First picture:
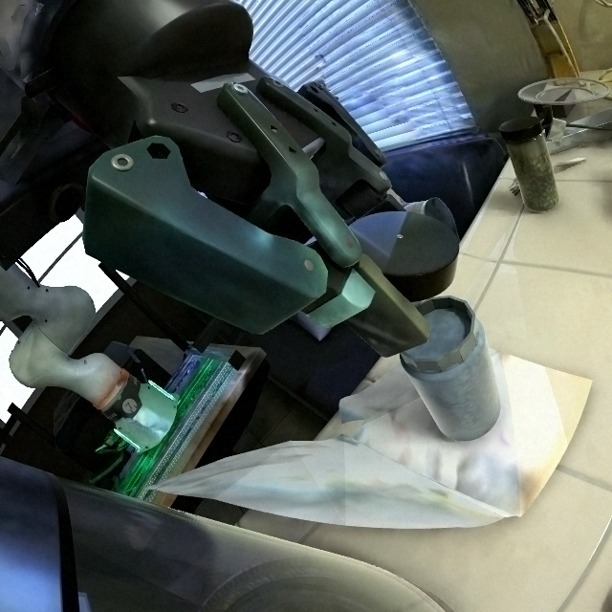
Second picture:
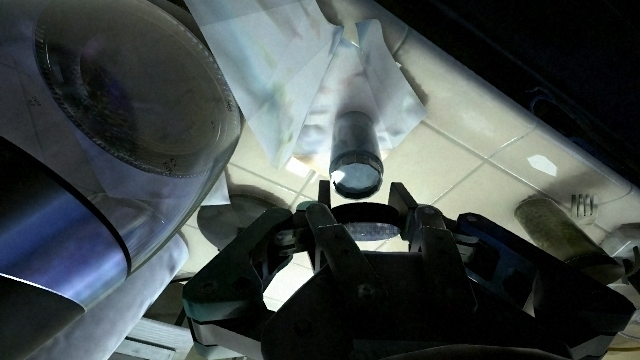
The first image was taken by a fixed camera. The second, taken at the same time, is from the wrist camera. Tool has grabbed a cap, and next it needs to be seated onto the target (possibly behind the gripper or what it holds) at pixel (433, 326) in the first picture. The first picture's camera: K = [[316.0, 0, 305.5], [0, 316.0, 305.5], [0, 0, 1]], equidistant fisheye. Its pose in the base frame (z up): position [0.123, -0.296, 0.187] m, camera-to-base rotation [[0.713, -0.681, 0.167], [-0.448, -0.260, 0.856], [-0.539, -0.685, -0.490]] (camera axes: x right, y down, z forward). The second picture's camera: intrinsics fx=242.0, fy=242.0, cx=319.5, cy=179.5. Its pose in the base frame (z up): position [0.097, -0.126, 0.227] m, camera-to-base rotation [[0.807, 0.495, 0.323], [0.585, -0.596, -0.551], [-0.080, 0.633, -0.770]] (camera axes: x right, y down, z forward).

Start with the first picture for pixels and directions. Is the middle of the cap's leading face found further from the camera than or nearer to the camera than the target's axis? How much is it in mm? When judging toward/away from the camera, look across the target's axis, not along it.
Further, 3 mm
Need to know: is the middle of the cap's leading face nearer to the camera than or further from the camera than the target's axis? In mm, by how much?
Further, 3 mm
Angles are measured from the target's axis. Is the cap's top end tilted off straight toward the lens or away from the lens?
Toward the lens, 7 degrees.
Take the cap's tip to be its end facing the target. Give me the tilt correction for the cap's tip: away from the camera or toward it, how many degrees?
Toward the camera, 7°
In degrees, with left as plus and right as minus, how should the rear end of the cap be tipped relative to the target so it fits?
+23°
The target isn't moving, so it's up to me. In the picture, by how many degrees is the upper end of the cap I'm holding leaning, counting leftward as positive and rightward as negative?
-23°
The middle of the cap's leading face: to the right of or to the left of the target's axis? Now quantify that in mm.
Left, 2 mm
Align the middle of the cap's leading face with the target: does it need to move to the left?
No
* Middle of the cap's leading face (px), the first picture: (399, 264)
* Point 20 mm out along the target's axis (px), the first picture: (419, 293)
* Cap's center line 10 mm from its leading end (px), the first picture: (399, 242)
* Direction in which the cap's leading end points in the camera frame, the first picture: [0.16, 0.73, 0.67]
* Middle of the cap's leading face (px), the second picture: (362, 214)
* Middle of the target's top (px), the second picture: (356, 182)
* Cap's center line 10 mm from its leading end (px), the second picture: (362, 230)
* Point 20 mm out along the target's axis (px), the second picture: (357, 200)
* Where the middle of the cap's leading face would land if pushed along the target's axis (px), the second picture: (359, 179)
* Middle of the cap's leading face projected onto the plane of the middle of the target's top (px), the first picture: (428, 324)
